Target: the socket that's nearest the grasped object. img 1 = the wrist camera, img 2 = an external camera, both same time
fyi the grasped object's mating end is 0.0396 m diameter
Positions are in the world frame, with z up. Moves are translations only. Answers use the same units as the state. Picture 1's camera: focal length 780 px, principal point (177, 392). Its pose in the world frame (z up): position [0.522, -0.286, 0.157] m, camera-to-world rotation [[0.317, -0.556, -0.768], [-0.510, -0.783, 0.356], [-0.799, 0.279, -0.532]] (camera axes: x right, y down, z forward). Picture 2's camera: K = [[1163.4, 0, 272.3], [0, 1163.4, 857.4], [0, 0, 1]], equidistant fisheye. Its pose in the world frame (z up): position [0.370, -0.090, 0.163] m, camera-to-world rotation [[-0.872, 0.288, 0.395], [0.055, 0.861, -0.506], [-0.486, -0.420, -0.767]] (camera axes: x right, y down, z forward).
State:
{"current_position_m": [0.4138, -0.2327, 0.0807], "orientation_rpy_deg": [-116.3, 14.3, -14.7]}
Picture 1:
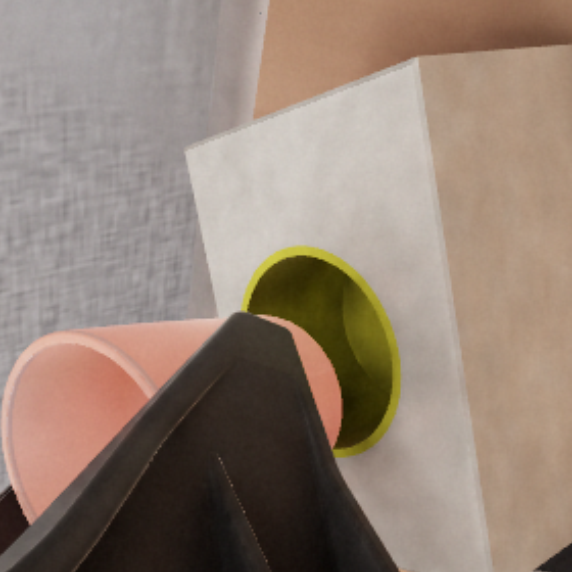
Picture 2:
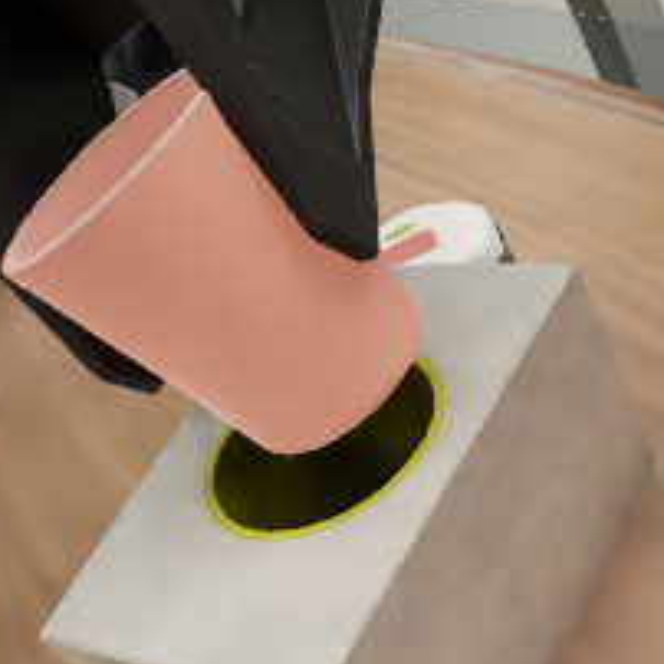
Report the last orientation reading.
[-116.3, 14.3, -14.7]

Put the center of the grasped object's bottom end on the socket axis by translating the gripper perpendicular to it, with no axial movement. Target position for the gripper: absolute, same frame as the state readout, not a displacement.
[0.4221, -0.2308, 0.0807]
